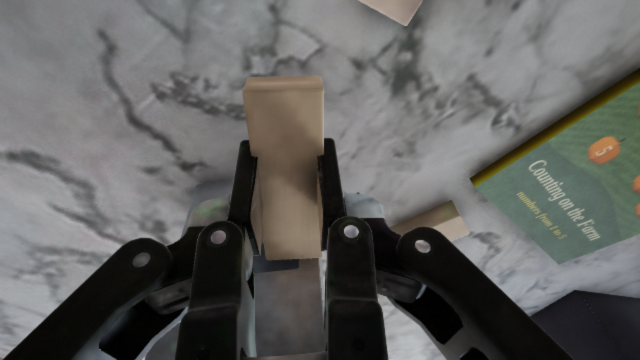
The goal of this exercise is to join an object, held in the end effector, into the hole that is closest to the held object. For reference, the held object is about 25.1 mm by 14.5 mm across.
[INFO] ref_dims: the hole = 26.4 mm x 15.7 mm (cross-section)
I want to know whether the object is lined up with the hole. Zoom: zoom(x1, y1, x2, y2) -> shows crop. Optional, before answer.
zoom(200, 10, 480, 290)
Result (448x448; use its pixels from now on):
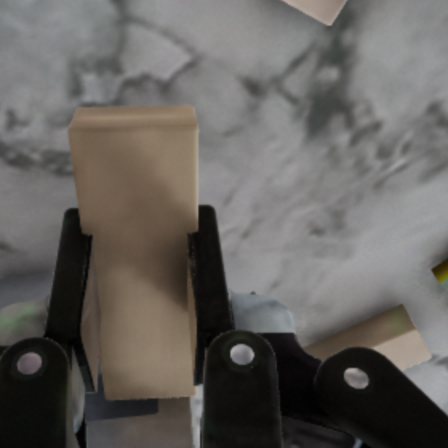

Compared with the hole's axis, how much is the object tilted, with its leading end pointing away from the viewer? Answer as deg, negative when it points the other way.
-8

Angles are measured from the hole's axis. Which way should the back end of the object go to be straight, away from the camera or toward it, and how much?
Toward the camera, 8 degrees.

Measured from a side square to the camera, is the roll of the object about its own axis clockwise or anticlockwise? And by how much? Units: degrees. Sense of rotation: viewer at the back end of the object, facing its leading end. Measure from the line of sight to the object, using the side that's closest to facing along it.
Clockwise, 3°

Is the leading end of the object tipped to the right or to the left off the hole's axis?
Left

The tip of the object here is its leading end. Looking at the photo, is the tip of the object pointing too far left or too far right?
It's pointing too far left.

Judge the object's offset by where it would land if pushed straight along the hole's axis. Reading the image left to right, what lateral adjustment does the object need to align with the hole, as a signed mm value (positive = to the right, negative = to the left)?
-11.9 mm

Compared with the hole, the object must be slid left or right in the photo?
Left

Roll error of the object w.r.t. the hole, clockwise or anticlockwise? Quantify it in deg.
0°
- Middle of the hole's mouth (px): [112, 394]
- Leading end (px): [151, 380]
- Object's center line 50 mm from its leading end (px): [141, 225]
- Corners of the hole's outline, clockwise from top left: [69, 377], [156, 367], [158, 413], [64, 424]
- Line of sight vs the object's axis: 44°
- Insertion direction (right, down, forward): [0.08, 0.72, 0.69]
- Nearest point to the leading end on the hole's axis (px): [109, 385]
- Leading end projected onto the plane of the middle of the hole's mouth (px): [154, 389]
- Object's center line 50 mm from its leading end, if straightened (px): [120, 247]
